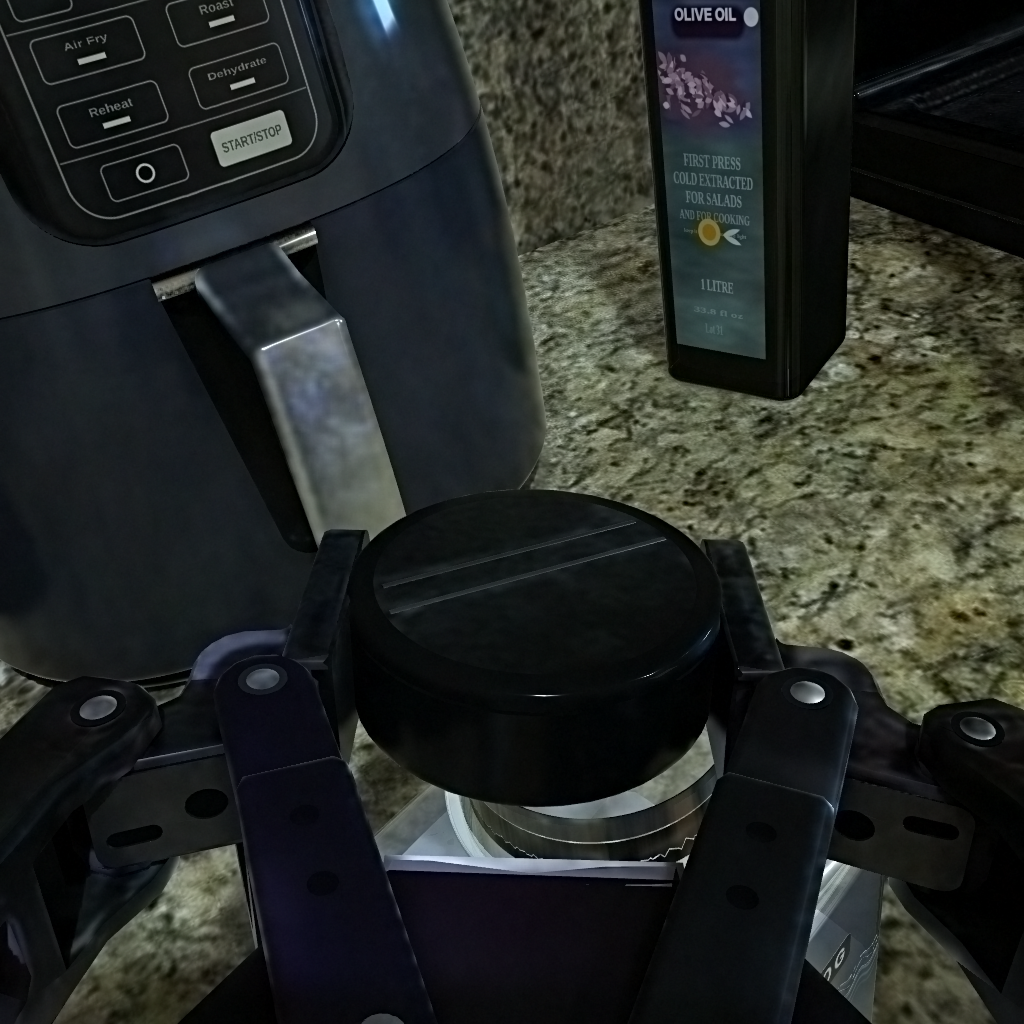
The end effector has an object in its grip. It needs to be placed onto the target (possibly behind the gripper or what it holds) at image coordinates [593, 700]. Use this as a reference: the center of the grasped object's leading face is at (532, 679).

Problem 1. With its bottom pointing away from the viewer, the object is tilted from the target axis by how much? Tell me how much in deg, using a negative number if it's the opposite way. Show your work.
If it were straight, the object would be seen about 44° from end-on
It's seen about 52° from end-on
Its upper end leans 52 - 44 = 8° away from the viewer, so its bottom points toward the viewer
Answer: -8

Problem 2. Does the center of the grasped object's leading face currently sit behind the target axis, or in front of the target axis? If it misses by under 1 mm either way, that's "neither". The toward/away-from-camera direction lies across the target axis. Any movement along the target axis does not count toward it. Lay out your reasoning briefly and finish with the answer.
Bottom at (532, 679), target at (593, 700)
Gap along the axis ≈ 10.3 mm
Pushed straight on, it lands at (541, 723)
Its miss has a component of 13.9 px toward the viewer
Scale that way ≈ 4.69 px/mm
Offset = 13.9 / 4.69 = 3.0 mm
Answer: in front

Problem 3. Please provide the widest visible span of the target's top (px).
302

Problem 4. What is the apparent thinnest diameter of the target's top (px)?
227

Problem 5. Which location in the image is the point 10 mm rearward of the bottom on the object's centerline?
(533, 626)

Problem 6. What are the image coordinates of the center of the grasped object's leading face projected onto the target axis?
(586, 655)
